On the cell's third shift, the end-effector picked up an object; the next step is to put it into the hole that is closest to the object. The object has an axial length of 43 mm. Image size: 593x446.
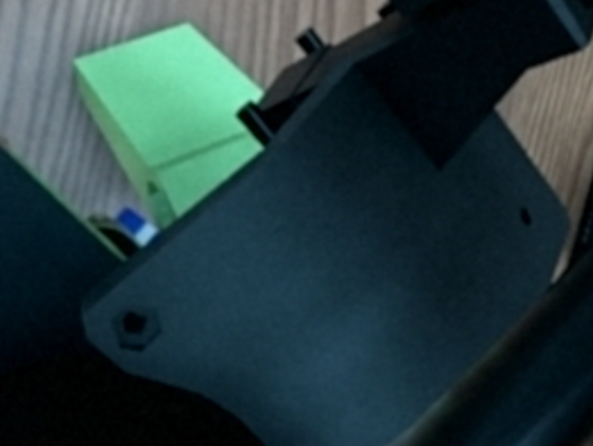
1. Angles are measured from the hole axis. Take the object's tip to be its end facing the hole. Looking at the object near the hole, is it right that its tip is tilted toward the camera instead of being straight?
Yes
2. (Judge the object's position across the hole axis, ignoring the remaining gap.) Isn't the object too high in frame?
No
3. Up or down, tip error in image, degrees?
Up 25°
